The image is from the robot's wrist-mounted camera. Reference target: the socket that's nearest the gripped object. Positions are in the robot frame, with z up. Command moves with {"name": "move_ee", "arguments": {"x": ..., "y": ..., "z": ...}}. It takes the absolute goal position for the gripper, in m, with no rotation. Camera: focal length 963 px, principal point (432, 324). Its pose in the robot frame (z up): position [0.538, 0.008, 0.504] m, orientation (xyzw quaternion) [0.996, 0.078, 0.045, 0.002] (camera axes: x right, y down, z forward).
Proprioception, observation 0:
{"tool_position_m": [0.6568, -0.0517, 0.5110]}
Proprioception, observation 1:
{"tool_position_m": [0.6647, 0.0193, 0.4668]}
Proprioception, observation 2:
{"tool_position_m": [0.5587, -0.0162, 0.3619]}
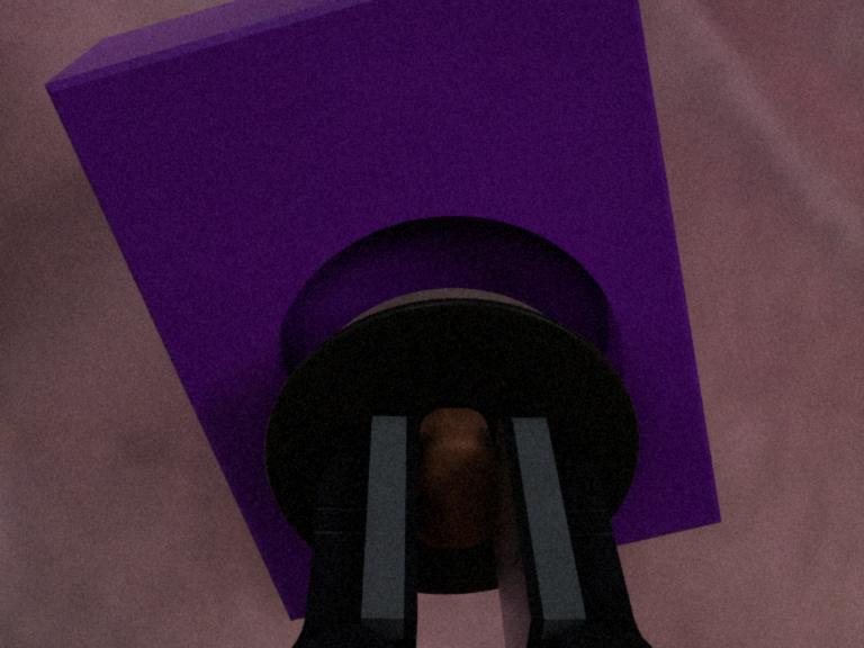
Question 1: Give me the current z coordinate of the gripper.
0.3619
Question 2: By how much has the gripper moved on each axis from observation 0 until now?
[-0.0981, 0.0355, -0.1491]
